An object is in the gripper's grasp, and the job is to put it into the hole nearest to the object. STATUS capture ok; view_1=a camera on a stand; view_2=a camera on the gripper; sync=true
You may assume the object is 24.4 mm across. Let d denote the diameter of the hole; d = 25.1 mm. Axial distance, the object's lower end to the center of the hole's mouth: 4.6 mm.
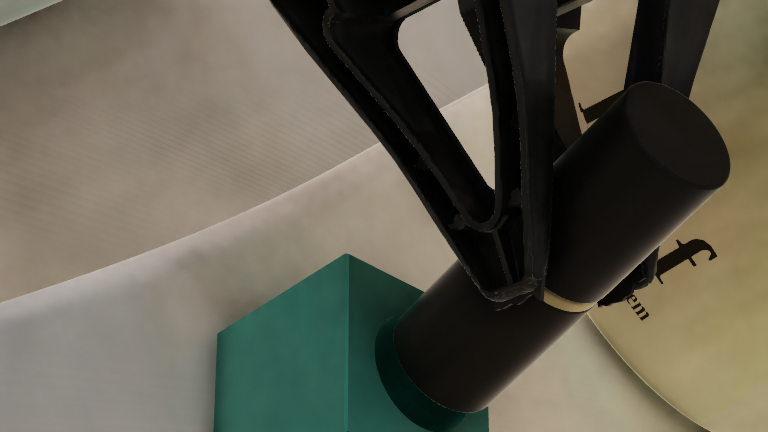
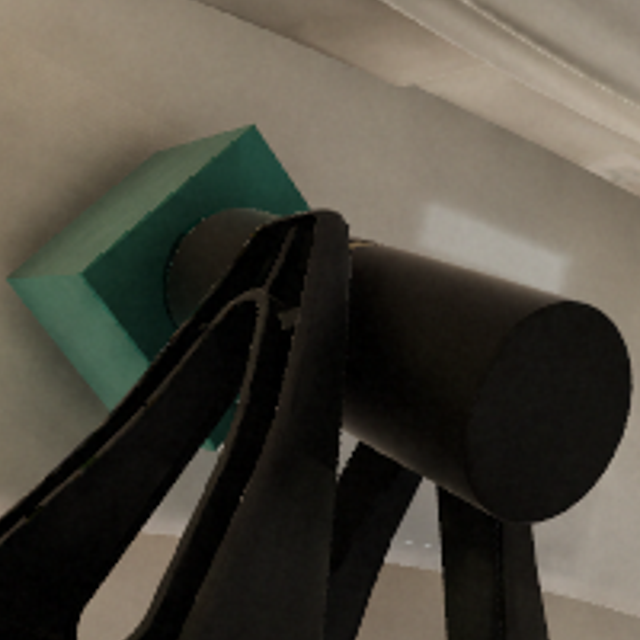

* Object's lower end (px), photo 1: (443, 361)
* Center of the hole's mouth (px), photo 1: (422, 372)
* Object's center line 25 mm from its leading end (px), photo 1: (518, 288)
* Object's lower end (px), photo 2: (235, 282)
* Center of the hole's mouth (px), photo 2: (230, 285)
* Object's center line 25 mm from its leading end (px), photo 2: (315, 315)
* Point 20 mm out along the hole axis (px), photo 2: (295, 284)
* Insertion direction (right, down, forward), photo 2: [-0.49, -0.07, 0.87]
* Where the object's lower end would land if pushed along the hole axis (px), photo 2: (221, 282)
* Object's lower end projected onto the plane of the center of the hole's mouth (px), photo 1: (427, 370)
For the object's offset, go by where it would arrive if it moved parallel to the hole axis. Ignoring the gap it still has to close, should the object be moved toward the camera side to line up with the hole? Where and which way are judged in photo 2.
No
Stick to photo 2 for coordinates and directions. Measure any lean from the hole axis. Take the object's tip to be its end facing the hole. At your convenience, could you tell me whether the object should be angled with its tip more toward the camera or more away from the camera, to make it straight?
Toward
